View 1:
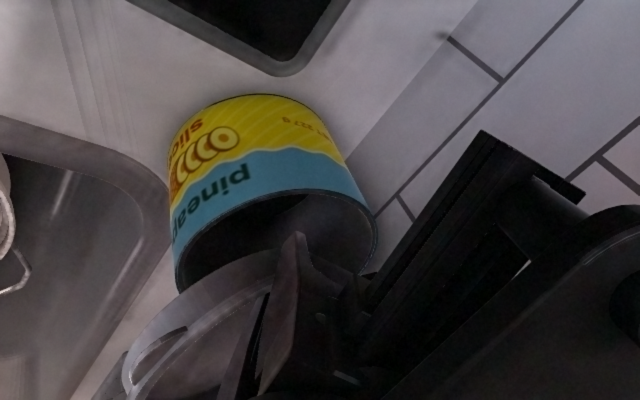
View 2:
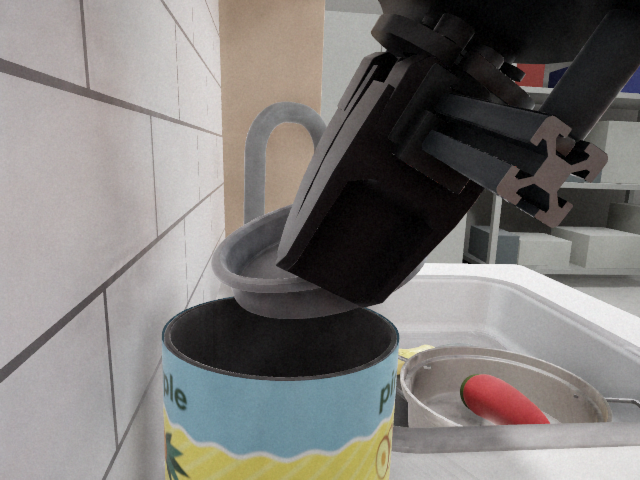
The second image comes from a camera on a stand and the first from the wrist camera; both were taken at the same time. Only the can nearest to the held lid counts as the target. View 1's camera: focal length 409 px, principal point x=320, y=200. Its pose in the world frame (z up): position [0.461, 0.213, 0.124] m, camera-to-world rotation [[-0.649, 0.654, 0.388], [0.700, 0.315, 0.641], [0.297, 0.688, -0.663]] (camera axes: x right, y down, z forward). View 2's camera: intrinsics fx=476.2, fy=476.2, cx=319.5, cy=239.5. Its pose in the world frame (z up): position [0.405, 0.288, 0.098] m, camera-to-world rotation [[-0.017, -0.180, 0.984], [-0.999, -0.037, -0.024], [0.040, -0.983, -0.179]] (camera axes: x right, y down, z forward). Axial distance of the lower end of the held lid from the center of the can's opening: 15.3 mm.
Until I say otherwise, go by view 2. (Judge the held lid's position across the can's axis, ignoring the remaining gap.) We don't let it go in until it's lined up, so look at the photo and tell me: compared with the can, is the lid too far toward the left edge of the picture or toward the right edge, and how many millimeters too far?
Toward the right edge, 13 mm

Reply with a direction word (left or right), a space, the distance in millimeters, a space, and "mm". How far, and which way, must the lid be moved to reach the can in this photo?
left 13 mm

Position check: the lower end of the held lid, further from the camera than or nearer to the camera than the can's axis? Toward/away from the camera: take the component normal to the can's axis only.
further

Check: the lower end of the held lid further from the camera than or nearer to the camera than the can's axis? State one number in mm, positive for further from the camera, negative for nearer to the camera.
13

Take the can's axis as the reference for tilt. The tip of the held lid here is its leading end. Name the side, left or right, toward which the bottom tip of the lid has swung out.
right

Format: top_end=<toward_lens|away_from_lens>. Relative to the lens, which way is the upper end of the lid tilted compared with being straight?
top_end=toward_lens

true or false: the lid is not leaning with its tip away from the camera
false

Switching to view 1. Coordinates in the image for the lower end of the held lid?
x=232, y=326

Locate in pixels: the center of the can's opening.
x=283, y=265

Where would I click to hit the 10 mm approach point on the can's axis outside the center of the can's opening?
x=291, y=291

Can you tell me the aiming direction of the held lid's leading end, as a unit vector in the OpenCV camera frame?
[-0.60, -0.61, 0.52]

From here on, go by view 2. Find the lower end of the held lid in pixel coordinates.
x=329, y=264

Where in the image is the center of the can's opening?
x=283, y=326

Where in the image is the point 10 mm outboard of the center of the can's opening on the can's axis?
x=284, y=292

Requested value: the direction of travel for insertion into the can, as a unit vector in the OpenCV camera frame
[-0.04, 0.98, 0.18]

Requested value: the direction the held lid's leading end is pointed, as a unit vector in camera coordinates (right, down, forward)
[0.23, 0.90, 0.37]

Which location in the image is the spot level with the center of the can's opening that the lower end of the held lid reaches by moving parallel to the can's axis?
x=327, y=312

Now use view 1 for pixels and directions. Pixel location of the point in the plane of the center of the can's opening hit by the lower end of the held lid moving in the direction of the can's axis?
x=224, y=281
